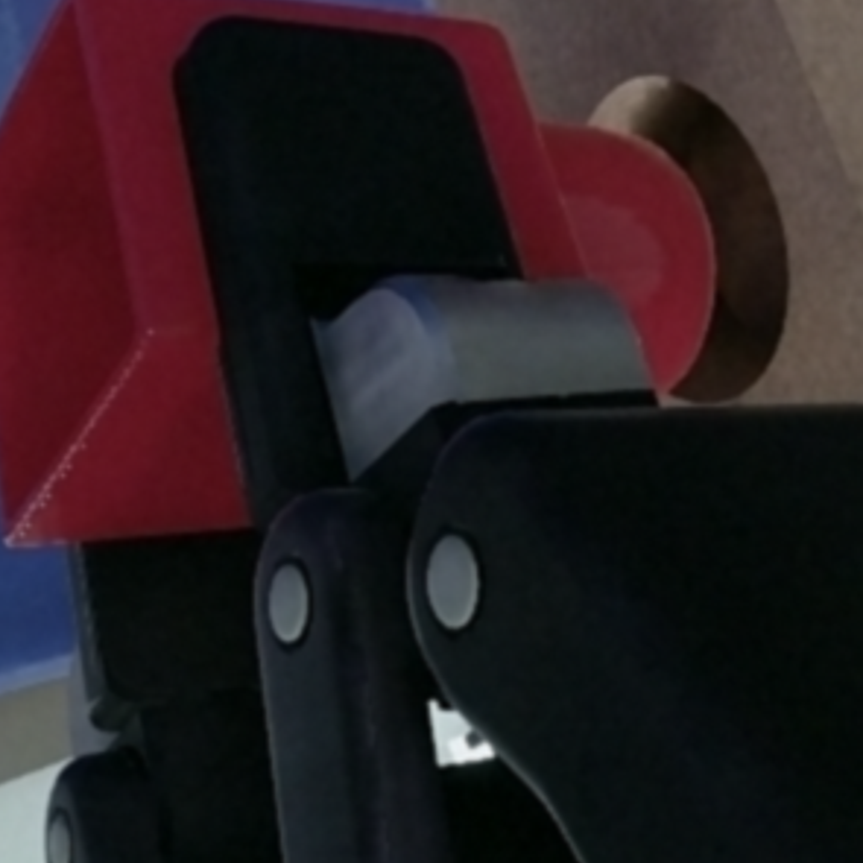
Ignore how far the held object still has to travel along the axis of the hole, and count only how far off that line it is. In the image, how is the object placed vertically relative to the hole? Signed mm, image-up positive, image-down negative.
-2.3 mm
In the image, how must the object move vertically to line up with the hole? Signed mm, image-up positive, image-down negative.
+2.3 mm
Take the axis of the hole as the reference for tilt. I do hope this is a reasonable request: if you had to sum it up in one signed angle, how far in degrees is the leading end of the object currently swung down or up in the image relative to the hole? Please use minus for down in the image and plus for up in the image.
-13°
